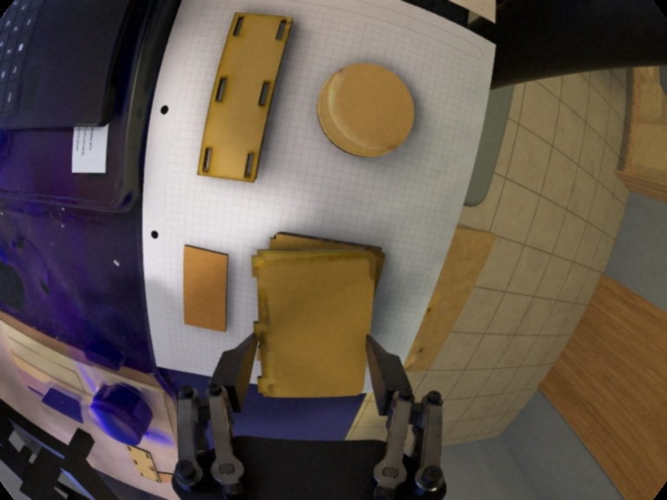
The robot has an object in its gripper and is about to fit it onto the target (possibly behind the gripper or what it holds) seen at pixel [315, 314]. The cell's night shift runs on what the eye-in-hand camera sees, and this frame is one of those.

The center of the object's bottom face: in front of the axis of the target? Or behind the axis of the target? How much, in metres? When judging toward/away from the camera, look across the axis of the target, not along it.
0.003 m behind
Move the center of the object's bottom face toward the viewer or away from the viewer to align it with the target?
Toward
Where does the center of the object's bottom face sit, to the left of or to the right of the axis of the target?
Left
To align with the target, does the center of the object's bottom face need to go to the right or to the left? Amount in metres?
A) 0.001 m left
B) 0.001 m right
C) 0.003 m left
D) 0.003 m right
D
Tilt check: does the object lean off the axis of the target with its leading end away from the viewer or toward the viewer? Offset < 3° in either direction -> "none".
Away
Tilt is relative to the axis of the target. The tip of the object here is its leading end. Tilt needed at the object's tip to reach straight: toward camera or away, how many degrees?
Toward, 11°
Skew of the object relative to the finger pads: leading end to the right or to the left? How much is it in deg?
Can't tell exactly from this view: probably between 25° left and 24° right. A closer look or another angle would help.
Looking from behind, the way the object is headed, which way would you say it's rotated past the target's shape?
Counterclockwise.
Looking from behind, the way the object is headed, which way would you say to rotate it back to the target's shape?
Clockwise.
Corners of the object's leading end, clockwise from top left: (252, 247), (375, 251), (361, 393), (259, 393)
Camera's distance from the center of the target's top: 18.9 cm
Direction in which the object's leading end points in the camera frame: [-0.10, -0.16, 0.98]
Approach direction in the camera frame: [-0.11, -0.34, 0.94]
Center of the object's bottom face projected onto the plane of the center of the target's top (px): (311, 319)
